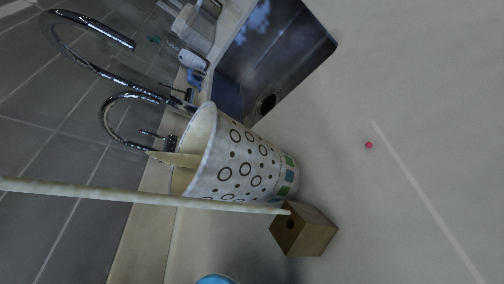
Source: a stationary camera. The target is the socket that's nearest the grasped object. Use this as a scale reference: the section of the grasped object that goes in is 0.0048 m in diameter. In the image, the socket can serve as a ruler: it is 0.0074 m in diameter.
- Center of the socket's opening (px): (289, 223)
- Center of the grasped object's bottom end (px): (289, 212)
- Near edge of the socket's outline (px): (293, 224)
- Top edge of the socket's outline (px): (290, 218)
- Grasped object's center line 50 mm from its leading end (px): (227, 206)
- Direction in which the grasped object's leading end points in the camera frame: [0.84, 0.27, 0.47]
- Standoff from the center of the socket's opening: 3 mm
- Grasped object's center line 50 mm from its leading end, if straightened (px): (232, 201)
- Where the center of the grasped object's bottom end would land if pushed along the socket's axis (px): (292, 213)
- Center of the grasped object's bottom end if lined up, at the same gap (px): (286, 223)

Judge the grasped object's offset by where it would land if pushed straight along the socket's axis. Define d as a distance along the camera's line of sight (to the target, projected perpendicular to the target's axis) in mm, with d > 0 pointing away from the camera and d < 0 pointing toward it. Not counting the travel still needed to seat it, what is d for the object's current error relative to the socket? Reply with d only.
-2

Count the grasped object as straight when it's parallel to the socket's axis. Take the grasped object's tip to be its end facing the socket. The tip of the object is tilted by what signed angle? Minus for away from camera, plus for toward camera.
+5°

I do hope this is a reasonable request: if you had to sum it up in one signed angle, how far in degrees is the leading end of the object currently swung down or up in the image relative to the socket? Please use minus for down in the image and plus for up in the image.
+3°

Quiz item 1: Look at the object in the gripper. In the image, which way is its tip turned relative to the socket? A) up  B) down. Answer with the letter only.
A
